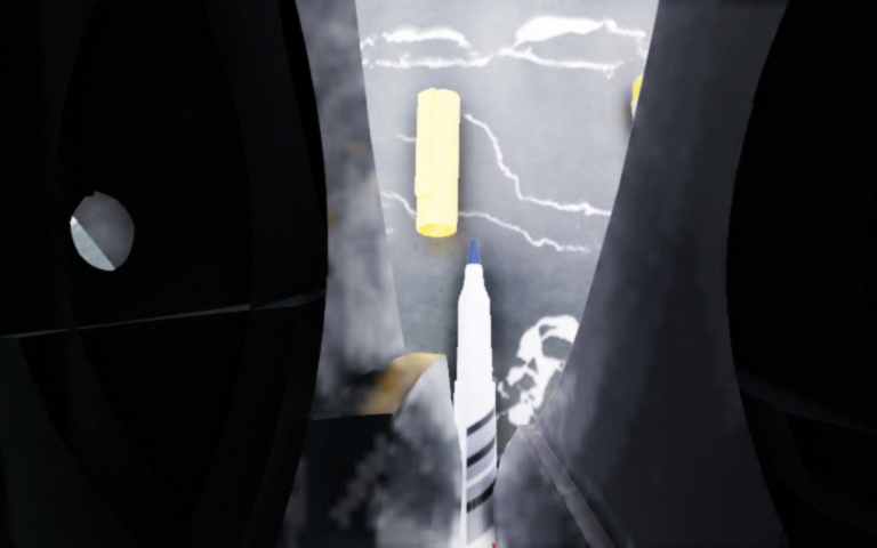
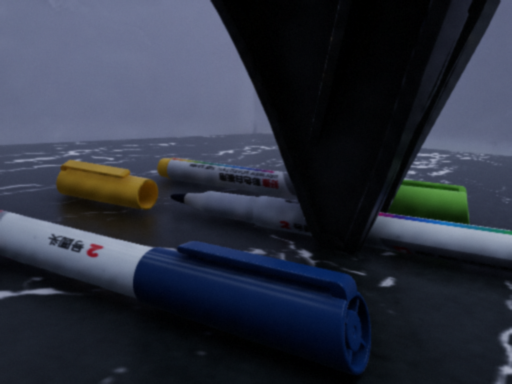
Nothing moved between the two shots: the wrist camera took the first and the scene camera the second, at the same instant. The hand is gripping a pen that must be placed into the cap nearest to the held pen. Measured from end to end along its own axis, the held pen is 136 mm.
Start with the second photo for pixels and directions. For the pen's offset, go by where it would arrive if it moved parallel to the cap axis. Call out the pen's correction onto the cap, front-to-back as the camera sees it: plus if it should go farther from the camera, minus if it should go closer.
-10.0 mm
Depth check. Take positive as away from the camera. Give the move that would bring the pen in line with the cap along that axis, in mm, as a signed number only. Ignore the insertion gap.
-10.0
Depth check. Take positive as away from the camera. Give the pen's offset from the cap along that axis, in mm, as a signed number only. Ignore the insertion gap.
+10.0
